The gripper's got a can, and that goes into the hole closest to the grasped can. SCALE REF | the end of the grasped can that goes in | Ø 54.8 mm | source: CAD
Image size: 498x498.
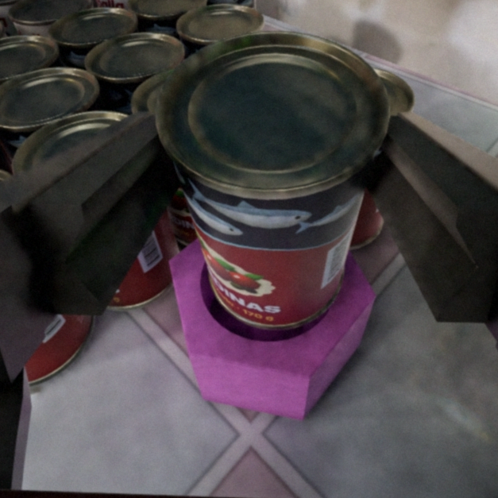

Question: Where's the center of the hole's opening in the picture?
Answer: [268, 276]

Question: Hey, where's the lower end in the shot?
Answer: [275, 263]

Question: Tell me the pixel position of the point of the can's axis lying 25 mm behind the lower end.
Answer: [274, 232]

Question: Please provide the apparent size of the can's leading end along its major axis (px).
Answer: 135

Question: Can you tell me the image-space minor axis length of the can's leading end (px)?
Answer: 123

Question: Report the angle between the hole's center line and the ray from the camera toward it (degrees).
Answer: 34

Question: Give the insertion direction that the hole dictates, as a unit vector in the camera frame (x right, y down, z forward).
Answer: [0.01, 0.70, 0.71]

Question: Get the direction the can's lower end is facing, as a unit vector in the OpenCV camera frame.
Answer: [0.03, 0.58, 0.82]

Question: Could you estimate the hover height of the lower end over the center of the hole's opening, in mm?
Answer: 9.4

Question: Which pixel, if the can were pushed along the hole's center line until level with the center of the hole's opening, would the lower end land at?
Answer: [275, 276]

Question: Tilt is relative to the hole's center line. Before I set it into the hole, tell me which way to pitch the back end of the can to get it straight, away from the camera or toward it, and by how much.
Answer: Away from the camera by 10°

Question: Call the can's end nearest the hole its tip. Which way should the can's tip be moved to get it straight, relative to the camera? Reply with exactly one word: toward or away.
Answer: toward

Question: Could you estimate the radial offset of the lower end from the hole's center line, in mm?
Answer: 3.0
